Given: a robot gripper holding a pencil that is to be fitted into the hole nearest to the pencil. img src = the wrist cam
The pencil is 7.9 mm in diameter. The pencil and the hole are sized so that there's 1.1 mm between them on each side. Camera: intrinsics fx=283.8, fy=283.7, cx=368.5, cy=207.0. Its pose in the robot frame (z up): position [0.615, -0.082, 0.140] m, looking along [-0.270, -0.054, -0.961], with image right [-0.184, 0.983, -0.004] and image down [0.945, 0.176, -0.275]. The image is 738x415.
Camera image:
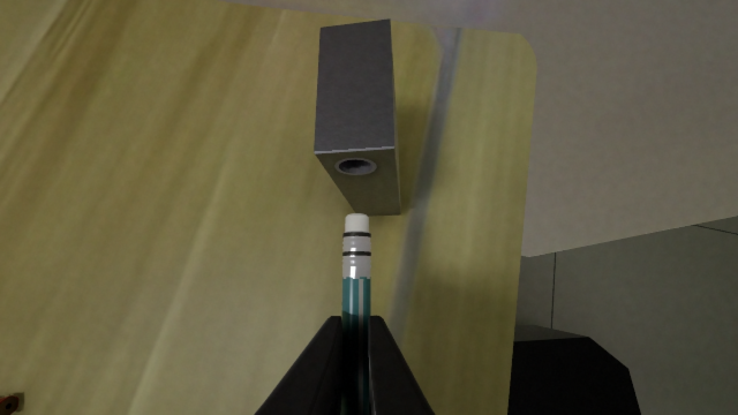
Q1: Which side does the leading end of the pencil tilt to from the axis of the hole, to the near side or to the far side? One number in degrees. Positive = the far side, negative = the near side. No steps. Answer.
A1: -3
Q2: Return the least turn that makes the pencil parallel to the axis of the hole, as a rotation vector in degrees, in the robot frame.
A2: [1, -3, 0]
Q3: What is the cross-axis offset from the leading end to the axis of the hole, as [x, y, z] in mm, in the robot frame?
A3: [0.1, -0.5, 0.2]
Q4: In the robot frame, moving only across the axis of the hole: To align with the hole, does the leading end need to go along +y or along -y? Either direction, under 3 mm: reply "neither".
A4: neither
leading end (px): (357, 215)
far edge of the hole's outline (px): (355, 173)
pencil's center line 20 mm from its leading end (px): (356, 288)
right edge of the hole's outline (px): (372, 167)
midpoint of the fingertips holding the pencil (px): (355, 334)
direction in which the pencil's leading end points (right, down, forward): [0.00, -0.97, 0.23]
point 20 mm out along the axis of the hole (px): (355, 233)
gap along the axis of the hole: 14.9 mm
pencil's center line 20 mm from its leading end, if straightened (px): (356, 288)
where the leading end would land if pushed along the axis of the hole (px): (357, 167)
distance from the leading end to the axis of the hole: 0.5 mm
